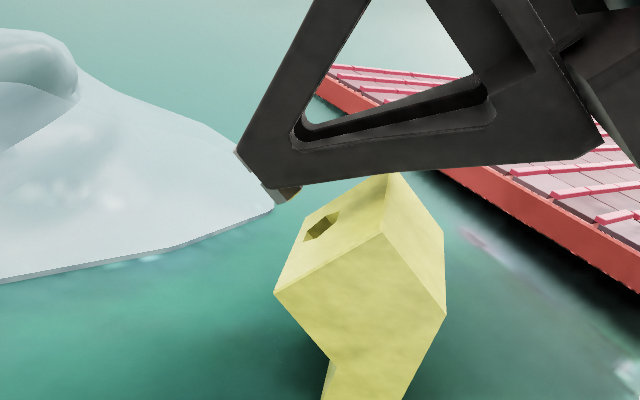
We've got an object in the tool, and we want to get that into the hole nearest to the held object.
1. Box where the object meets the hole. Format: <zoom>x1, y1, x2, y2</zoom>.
<zoom>260, 150, 370, 260</zoom>
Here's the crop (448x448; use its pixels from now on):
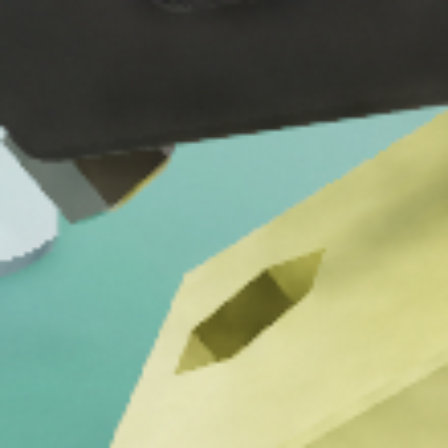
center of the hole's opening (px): [249, 311]
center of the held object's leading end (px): [132, 182]
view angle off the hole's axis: 74 degrees
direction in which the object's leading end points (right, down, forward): [0.61, 0.75, 0.25]
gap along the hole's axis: 11.4 mm
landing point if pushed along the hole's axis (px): [234, 309]
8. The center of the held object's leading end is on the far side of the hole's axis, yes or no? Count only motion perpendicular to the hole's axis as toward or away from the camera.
yes
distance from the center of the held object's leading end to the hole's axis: 2.8 mm
